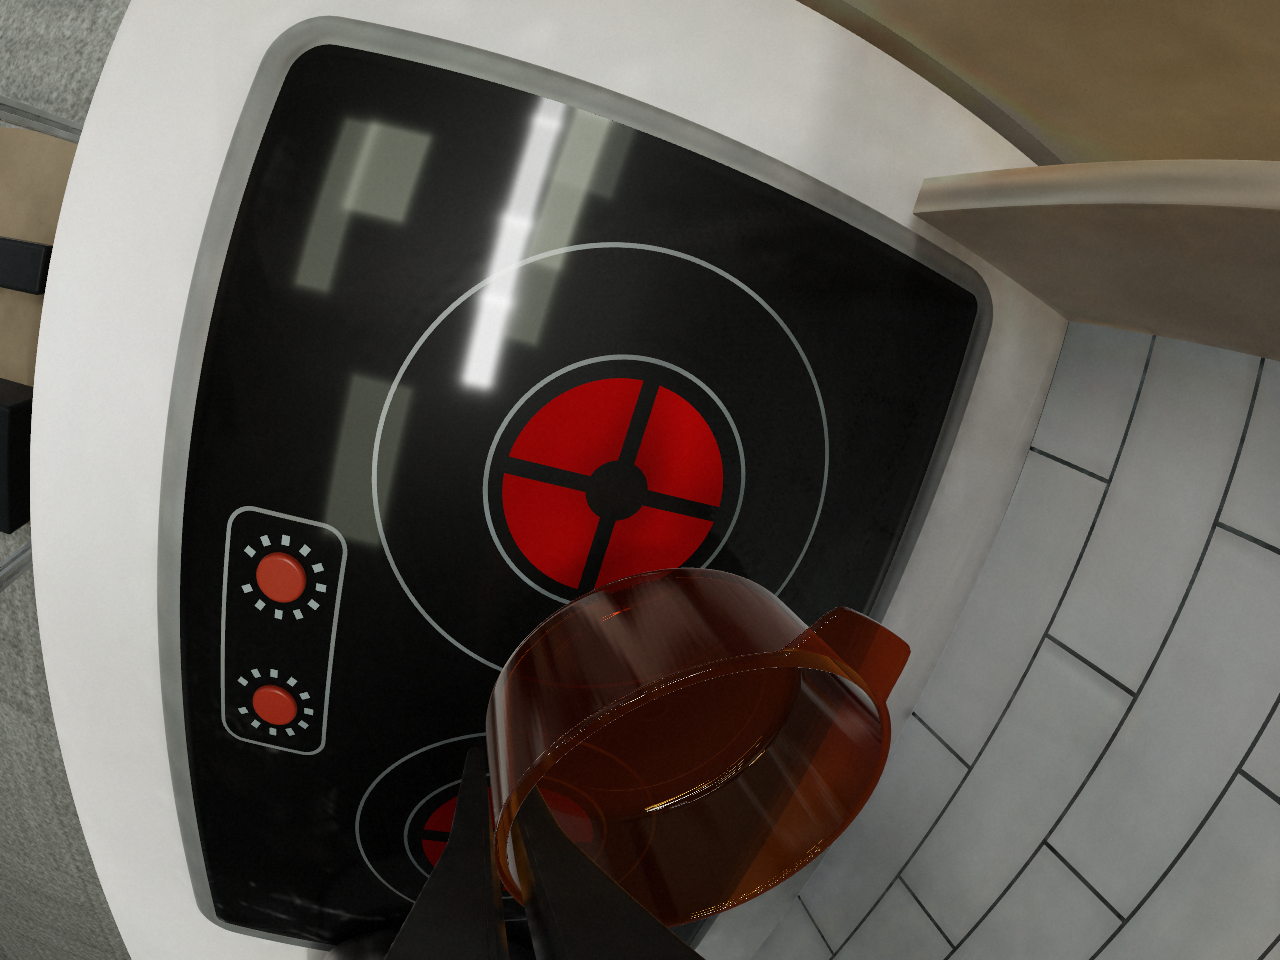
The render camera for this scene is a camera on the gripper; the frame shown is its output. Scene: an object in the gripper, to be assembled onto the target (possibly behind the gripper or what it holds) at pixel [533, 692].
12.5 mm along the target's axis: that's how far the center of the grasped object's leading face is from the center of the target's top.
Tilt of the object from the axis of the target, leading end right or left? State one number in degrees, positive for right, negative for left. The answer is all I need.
-1

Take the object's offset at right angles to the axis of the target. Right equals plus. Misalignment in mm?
26.5 mm

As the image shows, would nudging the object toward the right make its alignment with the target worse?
Yes

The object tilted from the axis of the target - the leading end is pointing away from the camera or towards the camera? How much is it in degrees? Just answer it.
towards, 5 degrees

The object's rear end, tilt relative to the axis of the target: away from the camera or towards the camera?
away

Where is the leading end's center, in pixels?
(651, 705)

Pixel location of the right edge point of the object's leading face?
(795, 650)

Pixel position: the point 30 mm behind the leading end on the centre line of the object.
(695, 795)

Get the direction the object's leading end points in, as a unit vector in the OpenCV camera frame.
[-0.29, -0.36, 0.89]

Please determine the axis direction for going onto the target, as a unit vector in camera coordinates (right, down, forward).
[-0.26, -0.29, 0.92]

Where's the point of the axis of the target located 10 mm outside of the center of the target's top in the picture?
(538, 716)

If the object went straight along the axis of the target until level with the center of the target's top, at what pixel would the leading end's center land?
(638, 677)

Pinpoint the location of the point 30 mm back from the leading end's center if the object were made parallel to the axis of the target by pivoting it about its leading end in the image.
(691, 789)
